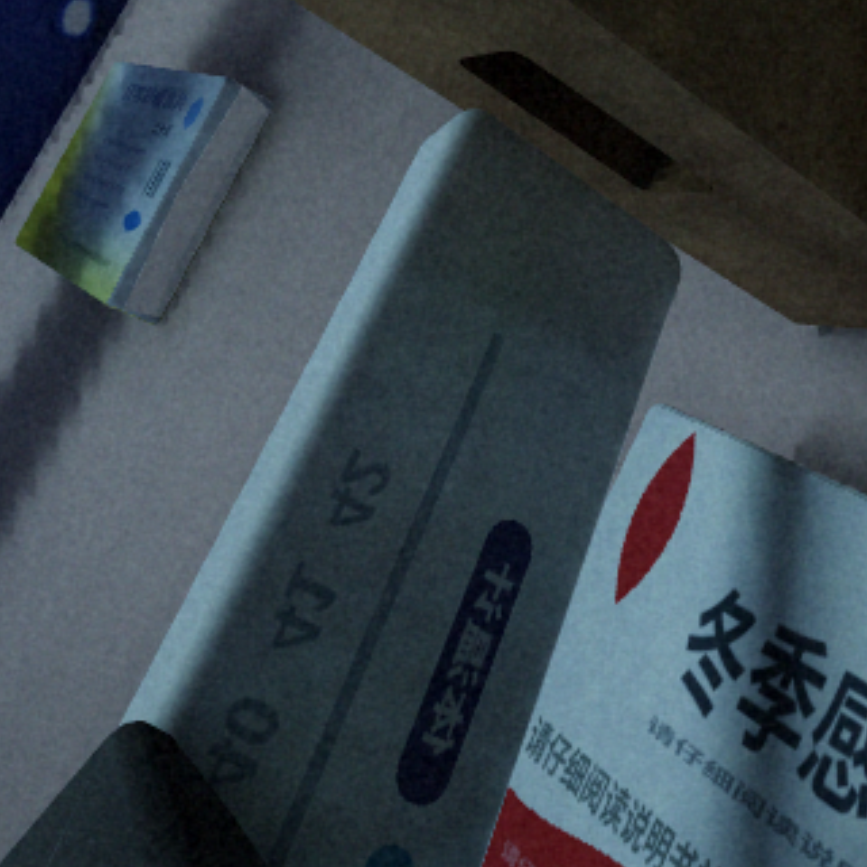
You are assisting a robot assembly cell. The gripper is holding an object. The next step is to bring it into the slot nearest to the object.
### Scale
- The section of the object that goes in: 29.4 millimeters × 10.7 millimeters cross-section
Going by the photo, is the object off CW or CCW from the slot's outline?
It's off 11.8° CCW.

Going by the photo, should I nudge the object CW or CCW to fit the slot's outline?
Nudge it 11.8° CW.

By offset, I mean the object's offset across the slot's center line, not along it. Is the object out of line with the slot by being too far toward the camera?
No

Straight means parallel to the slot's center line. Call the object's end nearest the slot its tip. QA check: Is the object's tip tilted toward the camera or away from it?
The tip is tilted 18.3° away from the camera.

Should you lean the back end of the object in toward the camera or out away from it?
away

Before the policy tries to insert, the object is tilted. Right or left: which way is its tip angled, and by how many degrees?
Right, 2.2 degrees
